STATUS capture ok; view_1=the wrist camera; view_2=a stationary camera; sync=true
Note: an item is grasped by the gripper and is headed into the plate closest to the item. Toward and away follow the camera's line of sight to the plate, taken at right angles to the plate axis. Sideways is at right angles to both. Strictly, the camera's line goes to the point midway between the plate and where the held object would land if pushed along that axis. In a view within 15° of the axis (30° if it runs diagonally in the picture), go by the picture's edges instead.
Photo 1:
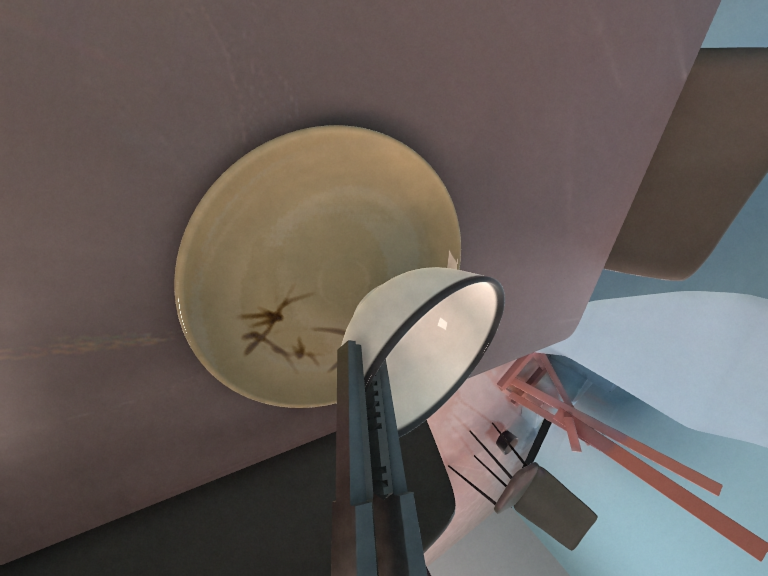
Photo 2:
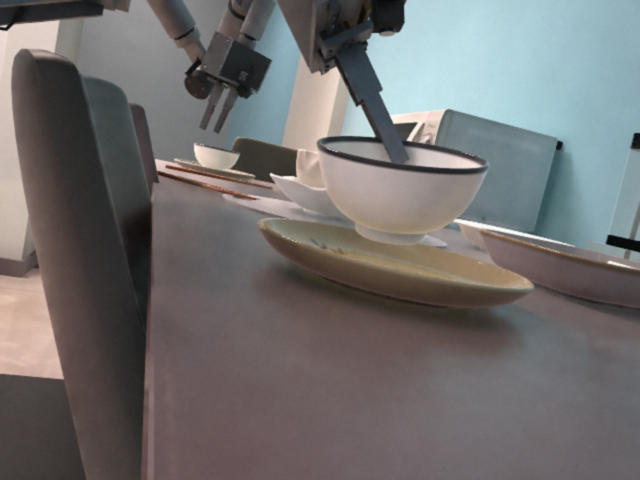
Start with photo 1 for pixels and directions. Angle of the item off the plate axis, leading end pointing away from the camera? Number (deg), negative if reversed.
-12.0
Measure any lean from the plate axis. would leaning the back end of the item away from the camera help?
no
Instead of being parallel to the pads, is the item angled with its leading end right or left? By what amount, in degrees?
left, 16.5°
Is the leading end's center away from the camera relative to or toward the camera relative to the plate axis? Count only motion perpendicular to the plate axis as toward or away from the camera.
away
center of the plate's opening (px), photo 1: (356, 292)
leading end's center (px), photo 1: (380, 311)
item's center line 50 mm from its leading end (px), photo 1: (429, 357)
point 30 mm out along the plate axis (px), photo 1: (376, 311)
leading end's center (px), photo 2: (389, 234)
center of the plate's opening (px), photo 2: (393, 248)
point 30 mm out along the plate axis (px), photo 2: (402, 209)
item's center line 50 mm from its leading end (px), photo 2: (400, 164)
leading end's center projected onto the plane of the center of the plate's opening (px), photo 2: (385, 249)
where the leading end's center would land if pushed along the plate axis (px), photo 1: (372, 304)
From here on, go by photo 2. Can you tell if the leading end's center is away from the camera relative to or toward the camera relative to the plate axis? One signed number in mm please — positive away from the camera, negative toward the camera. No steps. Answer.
-18
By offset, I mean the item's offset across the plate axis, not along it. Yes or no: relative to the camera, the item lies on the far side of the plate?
No
